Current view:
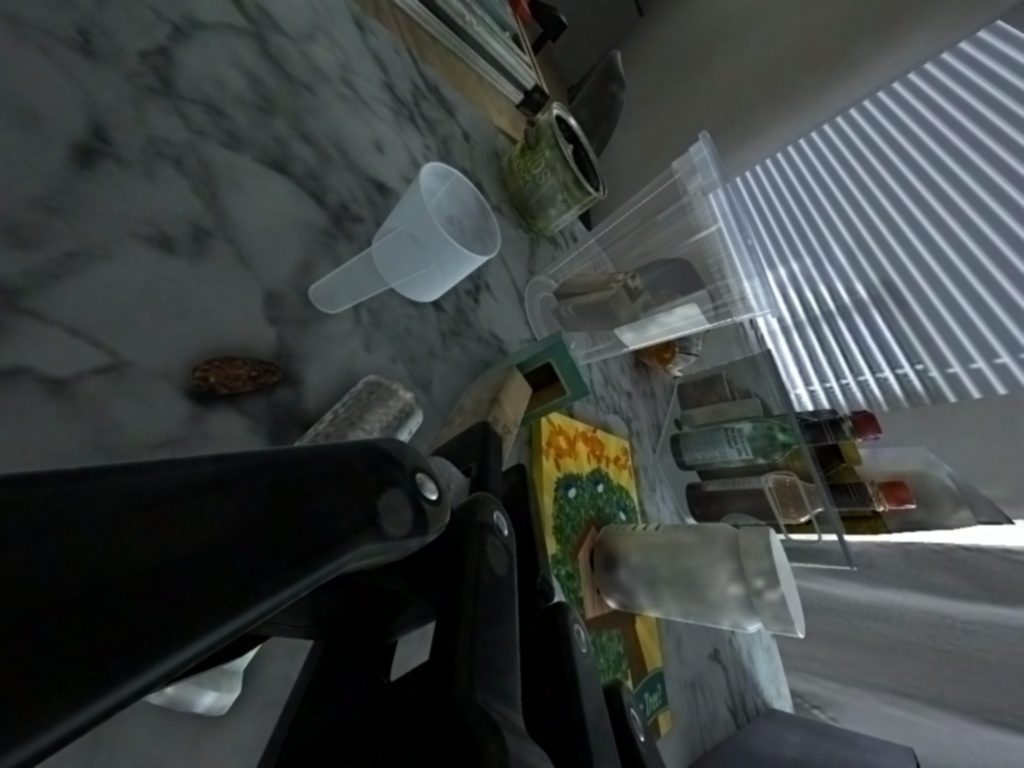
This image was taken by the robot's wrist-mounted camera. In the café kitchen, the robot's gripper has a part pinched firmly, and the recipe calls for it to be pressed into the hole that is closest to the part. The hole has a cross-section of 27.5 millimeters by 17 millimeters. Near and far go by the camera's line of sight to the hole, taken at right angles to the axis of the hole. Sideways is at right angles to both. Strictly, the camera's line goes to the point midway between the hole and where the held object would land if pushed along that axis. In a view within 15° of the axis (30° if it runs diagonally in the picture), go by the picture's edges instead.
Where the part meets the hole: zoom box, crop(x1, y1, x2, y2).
crop(450, 290, 630, 470)
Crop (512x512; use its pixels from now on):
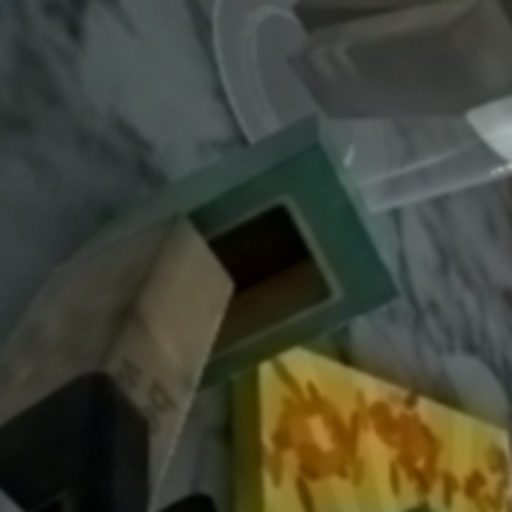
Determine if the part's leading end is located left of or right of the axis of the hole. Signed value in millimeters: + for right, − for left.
-13.1
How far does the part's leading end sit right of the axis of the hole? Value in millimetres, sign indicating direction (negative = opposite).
-13.1
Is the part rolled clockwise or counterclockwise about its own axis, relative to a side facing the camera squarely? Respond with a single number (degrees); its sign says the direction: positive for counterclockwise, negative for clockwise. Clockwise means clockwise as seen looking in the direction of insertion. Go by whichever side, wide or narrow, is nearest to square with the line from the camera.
-32
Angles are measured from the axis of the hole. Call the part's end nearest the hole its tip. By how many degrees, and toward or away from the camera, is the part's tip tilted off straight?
22 degrees, toward the camera.
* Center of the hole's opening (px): (231, 288)
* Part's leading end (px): (143, 275)
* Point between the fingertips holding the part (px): (91, 493)
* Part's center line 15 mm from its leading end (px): (110, 338)
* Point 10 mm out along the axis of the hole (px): (225, 307)
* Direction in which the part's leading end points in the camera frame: [0.27, -0.57, 0.78]
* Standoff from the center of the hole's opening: 8.6 mm
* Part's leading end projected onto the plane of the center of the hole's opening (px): (152, 260)
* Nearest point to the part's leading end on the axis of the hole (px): (226, 304)
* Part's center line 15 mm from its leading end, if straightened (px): (123, 305)
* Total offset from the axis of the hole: 13.2 mm
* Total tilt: 22 degrees
